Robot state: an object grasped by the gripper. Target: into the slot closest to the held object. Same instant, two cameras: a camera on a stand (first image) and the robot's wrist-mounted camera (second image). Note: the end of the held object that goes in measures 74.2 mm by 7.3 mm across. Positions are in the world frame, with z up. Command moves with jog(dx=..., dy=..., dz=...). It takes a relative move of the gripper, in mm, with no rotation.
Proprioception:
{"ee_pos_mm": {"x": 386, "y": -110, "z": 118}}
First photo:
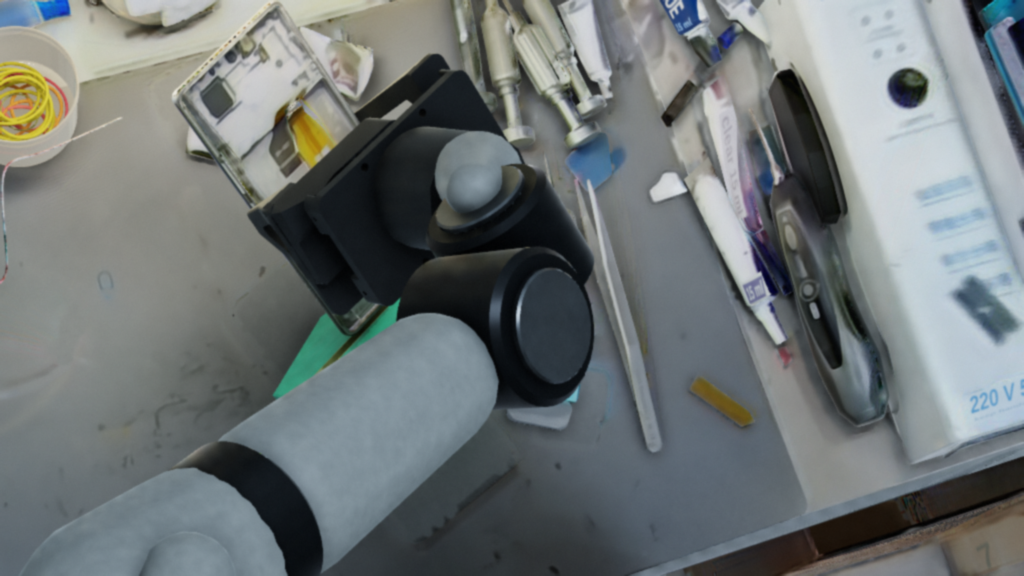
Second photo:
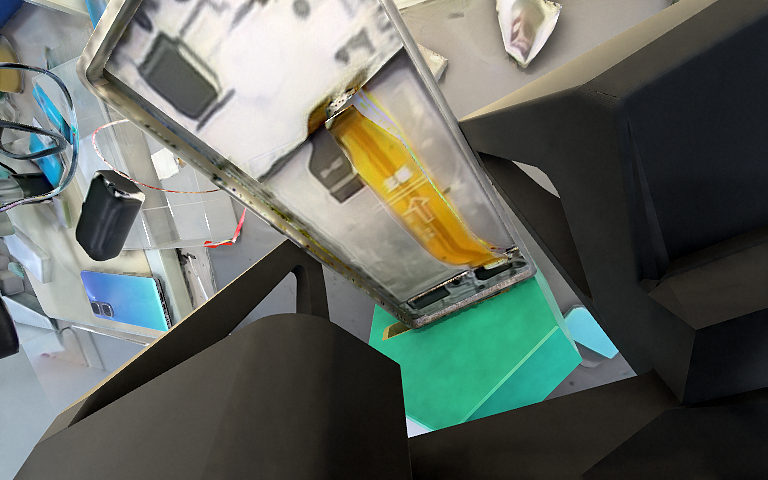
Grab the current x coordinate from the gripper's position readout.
386
